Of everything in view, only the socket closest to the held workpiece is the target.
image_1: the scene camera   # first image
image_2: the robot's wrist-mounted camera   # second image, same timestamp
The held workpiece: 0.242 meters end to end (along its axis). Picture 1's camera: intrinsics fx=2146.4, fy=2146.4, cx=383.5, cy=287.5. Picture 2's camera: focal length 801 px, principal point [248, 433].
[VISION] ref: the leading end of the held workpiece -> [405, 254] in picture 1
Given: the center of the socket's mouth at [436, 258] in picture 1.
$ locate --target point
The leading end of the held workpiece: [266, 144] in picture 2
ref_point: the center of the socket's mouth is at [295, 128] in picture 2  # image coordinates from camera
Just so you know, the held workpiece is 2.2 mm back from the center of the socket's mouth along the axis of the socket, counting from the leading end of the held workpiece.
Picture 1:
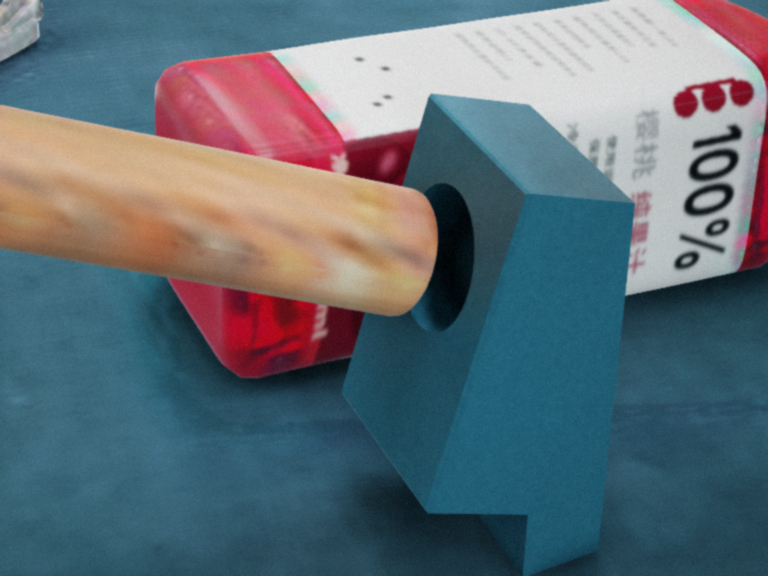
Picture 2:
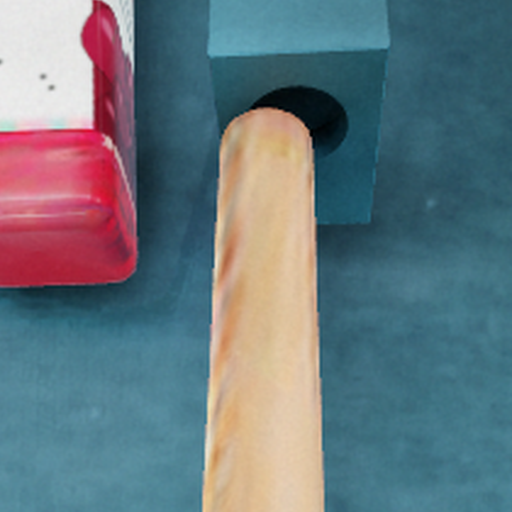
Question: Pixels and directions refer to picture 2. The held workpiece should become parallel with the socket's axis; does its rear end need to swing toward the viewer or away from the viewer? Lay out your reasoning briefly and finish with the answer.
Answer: Leading end at [266, 144]
50 mm back along its center line: [265, 279]
If it were straight, that would be at [266, 292]
The difference has a component of 12.2 px toward the viewer
At about 2.2 px/mm, that's 12.2 / 2.2 = 5.5 mm
Its rear end leans asin(5.5 / 50) = 6° that way, so its leading end points away from the viewer
Final answer: away
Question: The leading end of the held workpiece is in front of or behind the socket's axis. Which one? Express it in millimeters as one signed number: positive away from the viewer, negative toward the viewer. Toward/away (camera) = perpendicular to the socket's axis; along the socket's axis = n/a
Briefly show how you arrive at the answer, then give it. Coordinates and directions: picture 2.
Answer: Picture 2: leading end at [266, 144], socket at [295, 128]
Picture 1: leading end at [405, 254], socket at [436, 258]
Let g be the gap along the axis, d the offset away from picture 2's camera, and s the offset to the right in picture 2
s ≈ -8.3 mm
In picture 2 it looks 4.0 mm out along the axis: 0.72 g + 0.7 d + 0.02 s = 4.0
In picture 1 it looks -0.4 mm across the axis (down is positive): 0.89 d + 0.45 s = -0.4
Solving: g = 2.1 mm, d = 3.7 mm
Final answer: 3.7
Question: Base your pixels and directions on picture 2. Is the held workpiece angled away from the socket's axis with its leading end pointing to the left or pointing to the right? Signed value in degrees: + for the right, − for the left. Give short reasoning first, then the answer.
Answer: Leading end at [266, 144]
50 mm back along its center line: [265, 279]
If it were straight, that would be at [266, 292]
The difference has a component of 0.3 px to the right
At about 3.87 px/mm, that's 0.3 / 3.87 = 0.1 mm
Its rear end leans asin(0.1 / 50) = 0° that way
Final answer: 0
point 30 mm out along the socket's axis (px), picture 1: [298, 248]
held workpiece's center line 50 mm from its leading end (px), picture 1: [180, 211]
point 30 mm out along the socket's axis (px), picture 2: [296, 213]
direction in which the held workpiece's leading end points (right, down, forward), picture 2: [0.01, -0.87, 0.50]
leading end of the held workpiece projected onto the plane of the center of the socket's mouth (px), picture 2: [266, 138]
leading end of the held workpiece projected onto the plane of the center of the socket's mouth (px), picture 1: [415, 254]
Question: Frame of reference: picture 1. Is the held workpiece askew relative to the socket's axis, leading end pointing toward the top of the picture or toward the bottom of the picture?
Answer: down
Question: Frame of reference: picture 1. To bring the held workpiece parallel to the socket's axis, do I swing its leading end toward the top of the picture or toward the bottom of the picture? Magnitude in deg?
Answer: up, 6 deg
